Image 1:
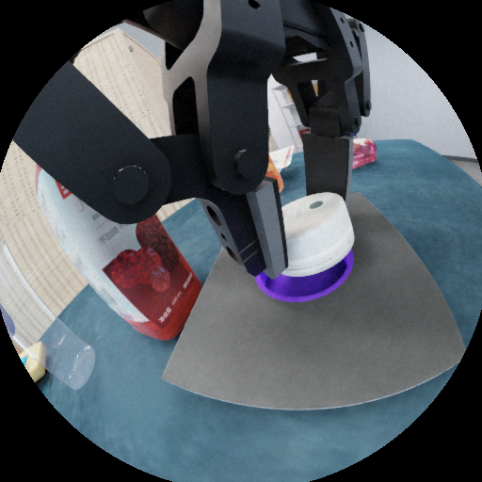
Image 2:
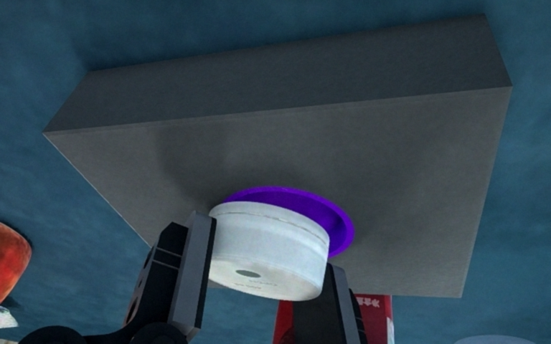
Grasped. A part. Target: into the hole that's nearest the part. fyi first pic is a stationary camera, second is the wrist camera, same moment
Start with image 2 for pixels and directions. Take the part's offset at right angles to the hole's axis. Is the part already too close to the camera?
Yes

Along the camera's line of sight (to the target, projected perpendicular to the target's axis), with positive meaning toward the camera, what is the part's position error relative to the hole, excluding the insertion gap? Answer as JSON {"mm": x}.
{"mm": 4.1}

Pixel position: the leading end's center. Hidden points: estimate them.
(268, 229)

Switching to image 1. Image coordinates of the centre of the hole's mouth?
(302, 259)

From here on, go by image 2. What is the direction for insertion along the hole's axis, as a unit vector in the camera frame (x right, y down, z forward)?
[0.15, -0.76, 0.63]

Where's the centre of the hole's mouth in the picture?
(284, 229)

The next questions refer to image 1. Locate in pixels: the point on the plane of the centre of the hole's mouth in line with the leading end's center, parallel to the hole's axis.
(313, 252)

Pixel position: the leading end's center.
(311, 245)

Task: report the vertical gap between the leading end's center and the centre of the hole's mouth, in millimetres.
3.7

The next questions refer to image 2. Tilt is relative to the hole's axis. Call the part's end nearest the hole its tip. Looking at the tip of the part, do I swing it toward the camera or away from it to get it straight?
Away

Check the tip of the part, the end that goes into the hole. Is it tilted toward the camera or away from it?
Toward the camera

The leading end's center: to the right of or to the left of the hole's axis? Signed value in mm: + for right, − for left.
-5.1

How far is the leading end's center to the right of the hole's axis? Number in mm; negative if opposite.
-5.1

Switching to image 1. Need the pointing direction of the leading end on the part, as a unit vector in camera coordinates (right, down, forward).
[0.49, 0.81, 0.32]

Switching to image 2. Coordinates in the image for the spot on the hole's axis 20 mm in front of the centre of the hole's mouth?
(275, 283)

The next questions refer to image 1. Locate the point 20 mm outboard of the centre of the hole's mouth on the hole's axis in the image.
(292, 221)

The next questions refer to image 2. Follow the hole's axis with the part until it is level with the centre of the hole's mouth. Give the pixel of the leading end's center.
(270, 220)

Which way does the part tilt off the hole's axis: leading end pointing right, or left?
right

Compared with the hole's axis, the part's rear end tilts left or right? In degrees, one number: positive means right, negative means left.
-3

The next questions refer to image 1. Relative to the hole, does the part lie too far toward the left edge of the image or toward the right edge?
It lies too far toward the right edge.

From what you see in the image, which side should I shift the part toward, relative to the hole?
The left

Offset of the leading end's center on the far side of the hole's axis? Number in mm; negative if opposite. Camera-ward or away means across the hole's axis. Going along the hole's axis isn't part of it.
3.2

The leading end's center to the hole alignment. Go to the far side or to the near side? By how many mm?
3.2 mm to the near side
